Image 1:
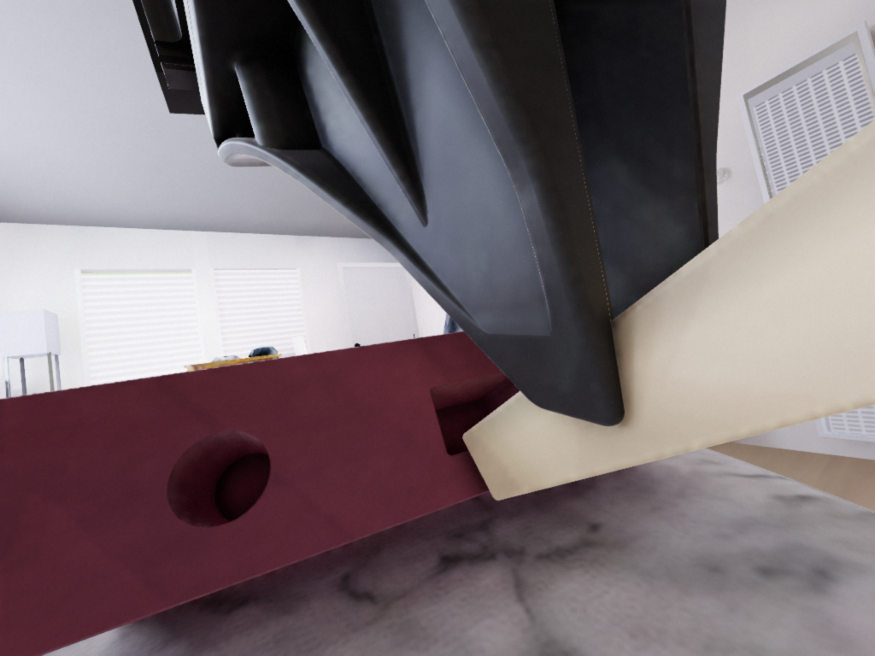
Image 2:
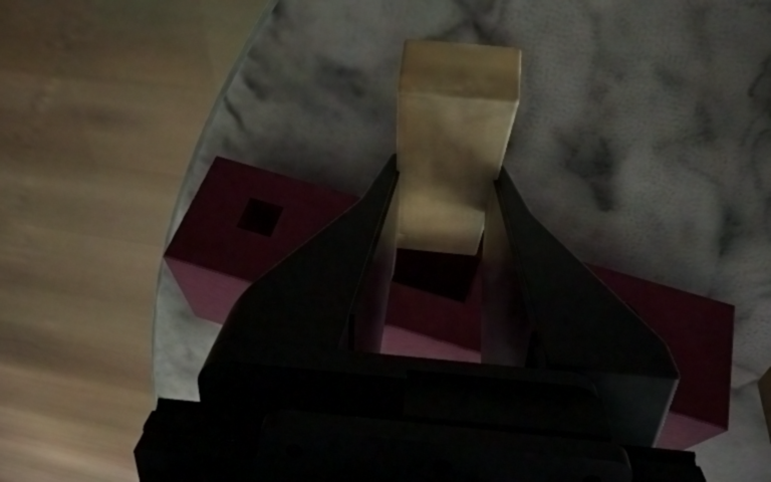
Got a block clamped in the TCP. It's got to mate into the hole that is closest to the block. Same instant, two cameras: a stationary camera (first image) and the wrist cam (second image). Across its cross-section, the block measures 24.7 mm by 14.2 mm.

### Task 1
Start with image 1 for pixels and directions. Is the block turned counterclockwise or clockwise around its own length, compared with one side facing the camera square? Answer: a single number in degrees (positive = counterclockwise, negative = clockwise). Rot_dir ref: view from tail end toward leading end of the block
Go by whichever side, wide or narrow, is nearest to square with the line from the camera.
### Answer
3
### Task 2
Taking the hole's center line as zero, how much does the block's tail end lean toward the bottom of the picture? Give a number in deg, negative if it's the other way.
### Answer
-3
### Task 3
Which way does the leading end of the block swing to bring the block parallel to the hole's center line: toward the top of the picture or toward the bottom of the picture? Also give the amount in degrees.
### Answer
3° up
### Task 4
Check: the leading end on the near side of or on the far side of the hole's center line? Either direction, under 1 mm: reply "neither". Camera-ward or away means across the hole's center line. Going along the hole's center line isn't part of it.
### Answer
neither
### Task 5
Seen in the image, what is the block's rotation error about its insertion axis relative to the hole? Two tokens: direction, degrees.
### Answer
anticlockwise 11
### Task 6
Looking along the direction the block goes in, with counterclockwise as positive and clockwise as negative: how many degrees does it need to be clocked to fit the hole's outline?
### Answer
-11°
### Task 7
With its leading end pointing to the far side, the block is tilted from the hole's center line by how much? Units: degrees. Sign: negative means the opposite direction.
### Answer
-3
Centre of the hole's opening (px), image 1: (487, 408)
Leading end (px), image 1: (518, 442)
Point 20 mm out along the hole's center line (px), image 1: (528, 380)
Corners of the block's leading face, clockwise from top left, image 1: (459, 436), (537, 395), (572, 448), (494, 502)
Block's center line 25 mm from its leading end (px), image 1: (593, 404)
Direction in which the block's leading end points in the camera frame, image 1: [-0.30, 0.53, 0.79]
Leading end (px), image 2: (437, 232)
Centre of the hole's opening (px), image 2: (432, 268)
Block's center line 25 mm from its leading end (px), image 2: (443, 191)
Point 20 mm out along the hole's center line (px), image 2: (440, 237)
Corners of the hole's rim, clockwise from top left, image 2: (398, 234), (481, 258), (468, 304), (383, 278)
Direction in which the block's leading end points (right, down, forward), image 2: [0.01, 0.43, 0.90]
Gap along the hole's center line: 5 mm
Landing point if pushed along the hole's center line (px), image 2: (435, 239)
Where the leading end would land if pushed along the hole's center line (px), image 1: (508, 446)
